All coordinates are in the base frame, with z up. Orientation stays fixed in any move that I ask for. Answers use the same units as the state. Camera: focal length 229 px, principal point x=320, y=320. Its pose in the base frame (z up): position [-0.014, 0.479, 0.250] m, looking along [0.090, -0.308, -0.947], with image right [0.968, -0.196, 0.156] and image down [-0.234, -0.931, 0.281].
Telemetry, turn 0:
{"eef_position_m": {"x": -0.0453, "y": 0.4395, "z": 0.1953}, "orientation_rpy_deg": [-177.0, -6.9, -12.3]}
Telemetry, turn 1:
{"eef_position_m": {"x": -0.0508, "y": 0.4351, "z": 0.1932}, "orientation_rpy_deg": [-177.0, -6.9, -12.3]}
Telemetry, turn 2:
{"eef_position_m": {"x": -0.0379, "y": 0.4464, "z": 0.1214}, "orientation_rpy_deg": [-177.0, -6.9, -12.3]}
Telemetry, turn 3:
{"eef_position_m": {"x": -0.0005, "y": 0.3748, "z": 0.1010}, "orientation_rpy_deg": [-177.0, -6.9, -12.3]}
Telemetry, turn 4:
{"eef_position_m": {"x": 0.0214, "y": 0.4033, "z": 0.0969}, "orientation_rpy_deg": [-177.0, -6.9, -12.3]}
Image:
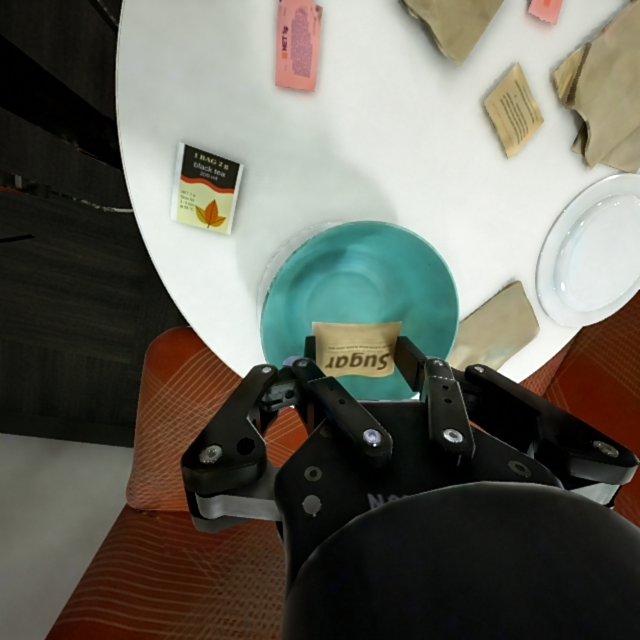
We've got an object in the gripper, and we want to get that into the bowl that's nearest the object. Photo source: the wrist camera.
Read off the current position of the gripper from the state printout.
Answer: {"x": 0.0214, "y": 0.4033, "z": 0.0969}
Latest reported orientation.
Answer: [-177.0, -6.9, -12.3]
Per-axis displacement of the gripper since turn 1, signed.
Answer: {"x": 0.0722, "y": -0.0318, "z": -0.0963}
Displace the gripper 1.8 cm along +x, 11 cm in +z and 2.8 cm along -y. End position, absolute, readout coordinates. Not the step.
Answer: {"x": 0.0394, "y": 0.3753, "z": 0.2069}
